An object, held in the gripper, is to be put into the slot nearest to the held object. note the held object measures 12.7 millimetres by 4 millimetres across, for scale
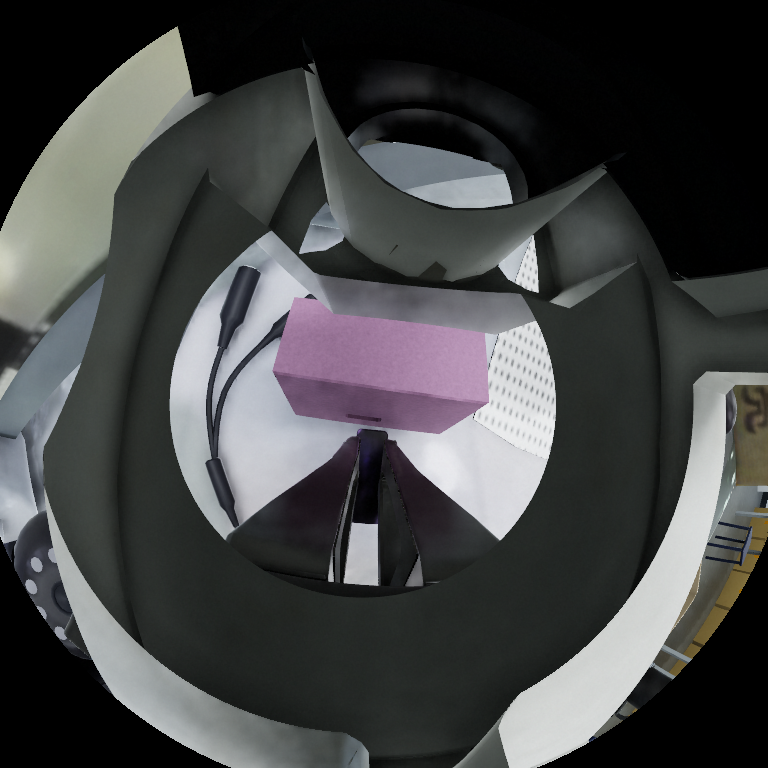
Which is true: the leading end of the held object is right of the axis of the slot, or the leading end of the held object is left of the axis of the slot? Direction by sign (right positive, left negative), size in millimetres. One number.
4
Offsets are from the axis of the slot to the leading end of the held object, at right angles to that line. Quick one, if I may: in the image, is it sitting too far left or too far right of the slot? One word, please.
right
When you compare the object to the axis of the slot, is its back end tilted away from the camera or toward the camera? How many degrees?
9.3° away
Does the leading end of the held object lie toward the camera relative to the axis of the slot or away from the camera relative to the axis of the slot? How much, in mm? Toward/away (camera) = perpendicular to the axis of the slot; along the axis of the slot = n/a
2 mm away
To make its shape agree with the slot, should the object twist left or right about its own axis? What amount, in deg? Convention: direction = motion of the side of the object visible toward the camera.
2.5° right
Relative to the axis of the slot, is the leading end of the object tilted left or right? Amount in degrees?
1.1° left
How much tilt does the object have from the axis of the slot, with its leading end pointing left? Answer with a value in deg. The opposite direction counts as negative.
1.1
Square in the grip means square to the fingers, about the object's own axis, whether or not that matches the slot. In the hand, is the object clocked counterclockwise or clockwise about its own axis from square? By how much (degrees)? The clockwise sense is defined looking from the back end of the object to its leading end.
0.5° clockwise
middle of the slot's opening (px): (363, 417)
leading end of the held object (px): (372, 429)
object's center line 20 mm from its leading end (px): (368, 478)
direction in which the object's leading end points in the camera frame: [0.09, -0.97, 0.22]
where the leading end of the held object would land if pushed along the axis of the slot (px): (373, 420)
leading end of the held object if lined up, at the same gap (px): (362, 427)
